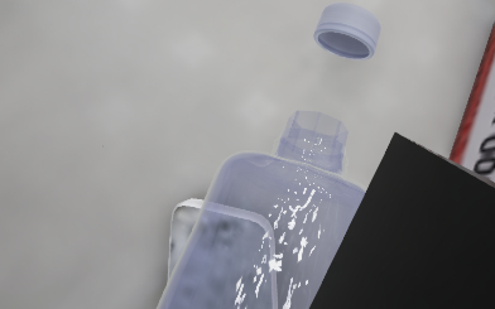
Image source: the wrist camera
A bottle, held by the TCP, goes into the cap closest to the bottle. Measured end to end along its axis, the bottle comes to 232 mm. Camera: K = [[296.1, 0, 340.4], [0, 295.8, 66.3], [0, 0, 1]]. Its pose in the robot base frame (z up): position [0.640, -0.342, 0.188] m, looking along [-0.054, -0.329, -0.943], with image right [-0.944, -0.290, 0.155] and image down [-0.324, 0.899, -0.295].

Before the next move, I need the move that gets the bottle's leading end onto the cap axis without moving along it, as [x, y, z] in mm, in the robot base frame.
[0.1, 0.0, -6.1]
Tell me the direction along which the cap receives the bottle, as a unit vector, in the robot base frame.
[0.00, -1.00, 0.00]
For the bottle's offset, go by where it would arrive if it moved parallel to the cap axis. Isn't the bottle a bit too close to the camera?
Yes
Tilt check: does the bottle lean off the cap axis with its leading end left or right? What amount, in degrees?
2° left
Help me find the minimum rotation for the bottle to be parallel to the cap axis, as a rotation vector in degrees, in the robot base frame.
[-14, 0, -1]
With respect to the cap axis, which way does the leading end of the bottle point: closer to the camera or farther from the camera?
farther
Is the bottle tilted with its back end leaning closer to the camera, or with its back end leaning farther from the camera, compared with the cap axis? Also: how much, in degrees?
14° closer
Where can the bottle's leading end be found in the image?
(318, 124)
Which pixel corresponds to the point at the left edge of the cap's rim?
(317, 37)
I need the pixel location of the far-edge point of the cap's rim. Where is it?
(340, 55)
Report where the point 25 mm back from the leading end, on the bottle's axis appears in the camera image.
(300, 185)
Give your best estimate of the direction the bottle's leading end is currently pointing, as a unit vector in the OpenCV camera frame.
[0.23, -0.81, 0.54]
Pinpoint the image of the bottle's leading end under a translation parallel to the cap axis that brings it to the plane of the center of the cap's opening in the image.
(345, 41)
